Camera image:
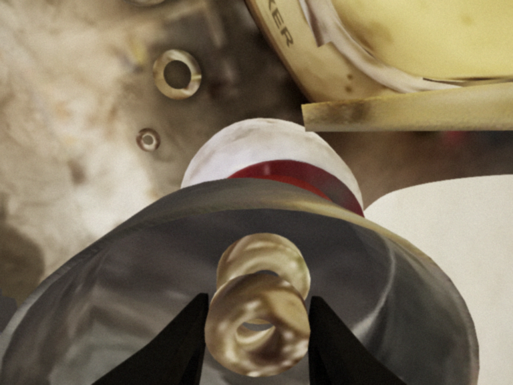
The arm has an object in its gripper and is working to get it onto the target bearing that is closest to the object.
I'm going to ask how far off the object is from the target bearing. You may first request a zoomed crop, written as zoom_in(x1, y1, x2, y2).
zoom_in(100, 125, 360, 385)
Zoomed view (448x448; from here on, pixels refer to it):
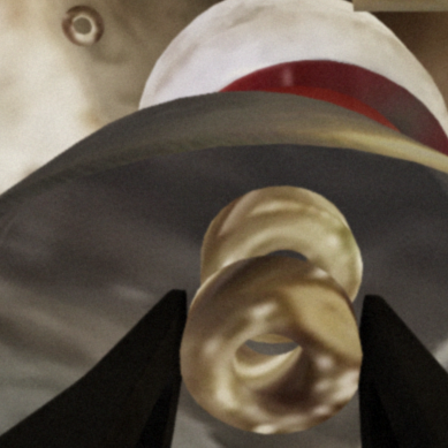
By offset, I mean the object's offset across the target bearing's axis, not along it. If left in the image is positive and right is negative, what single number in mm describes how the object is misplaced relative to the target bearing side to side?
+4.2 mm
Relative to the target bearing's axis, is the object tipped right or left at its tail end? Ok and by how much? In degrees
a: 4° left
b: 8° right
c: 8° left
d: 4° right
c
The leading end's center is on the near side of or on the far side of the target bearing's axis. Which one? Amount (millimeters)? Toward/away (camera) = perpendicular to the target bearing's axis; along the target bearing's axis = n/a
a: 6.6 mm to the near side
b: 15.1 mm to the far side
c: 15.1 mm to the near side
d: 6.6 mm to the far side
a
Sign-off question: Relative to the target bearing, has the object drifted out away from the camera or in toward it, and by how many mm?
In toward the camera, 6.6 mm
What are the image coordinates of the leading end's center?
x=272, y=327
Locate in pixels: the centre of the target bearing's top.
x=282, y=277
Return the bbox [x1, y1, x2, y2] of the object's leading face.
[188, 255, 356, 392]
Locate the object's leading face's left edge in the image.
x=189, y=336
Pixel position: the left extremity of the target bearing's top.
x=201, y=293
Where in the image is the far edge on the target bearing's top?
x=293, y=341
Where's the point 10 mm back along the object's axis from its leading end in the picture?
x=270, y=364
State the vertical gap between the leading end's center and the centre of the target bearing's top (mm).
24.5 mm
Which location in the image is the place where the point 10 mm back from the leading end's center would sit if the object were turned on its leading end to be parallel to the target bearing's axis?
x=278, y=364
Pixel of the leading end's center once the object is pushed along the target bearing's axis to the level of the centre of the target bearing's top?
x=261, y=258
